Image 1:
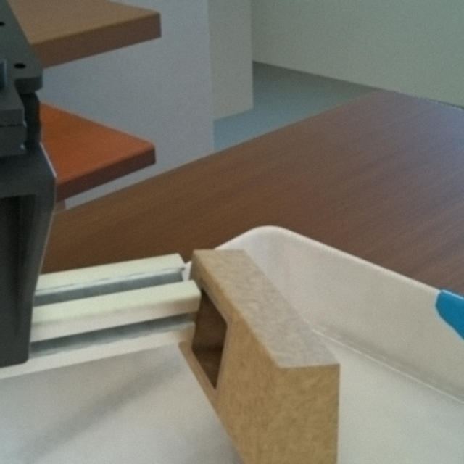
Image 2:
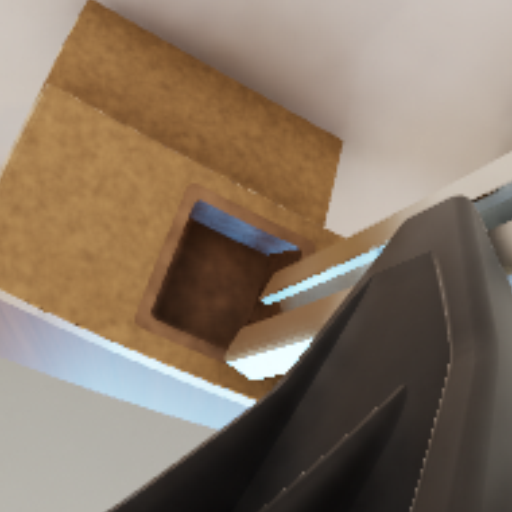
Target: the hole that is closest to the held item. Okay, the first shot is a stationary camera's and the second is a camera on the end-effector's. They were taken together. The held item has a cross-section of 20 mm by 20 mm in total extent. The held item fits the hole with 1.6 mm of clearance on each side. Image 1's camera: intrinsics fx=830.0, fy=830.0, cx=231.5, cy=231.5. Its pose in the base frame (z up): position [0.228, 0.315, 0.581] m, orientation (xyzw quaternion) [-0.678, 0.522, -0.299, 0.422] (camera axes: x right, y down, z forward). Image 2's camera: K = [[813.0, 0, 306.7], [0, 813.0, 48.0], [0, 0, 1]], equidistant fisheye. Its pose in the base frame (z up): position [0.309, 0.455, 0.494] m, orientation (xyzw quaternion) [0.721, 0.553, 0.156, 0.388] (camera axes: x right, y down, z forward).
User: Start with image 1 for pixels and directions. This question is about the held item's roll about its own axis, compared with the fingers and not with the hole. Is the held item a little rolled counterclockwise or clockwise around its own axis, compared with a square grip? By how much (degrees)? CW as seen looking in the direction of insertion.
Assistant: 1° clockwise
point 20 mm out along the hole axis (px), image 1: (145,341)
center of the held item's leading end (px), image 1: (185,296)
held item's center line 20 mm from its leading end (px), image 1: (124,307)
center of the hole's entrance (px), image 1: (208,337)
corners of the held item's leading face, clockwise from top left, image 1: (177,252), (201,294), (192,341), (170,298)

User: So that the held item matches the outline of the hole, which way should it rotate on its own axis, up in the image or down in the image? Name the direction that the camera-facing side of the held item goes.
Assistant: up

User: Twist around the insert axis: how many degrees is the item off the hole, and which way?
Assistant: 13°, clockwise

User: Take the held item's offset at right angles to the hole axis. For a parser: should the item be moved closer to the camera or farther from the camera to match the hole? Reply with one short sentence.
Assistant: It should be moved closer to the camera.
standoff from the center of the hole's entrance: 3.7 mm
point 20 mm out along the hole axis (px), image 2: (279,274)

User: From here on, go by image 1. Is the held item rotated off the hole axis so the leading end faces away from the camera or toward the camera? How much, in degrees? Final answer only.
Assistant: 0°
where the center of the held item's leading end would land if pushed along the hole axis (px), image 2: (284,344)
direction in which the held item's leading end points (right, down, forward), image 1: [0.90, -0.14, 0.41]
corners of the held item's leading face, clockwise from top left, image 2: (276,269), (360,329), (312,419), (221,358)

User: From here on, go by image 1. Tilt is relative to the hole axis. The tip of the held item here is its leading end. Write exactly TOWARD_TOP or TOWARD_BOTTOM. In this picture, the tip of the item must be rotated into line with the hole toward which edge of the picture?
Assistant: TOWARD_BOTTOM

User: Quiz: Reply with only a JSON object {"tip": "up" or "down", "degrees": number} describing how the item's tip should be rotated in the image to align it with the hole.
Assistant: {"tip": "down", "degrees": 7}
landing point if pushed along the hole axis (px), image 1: (196,296)
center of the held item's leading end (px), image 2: (294,344)
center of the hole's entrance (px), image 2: (229,282)
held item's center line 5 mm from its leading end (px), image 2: (306,340)
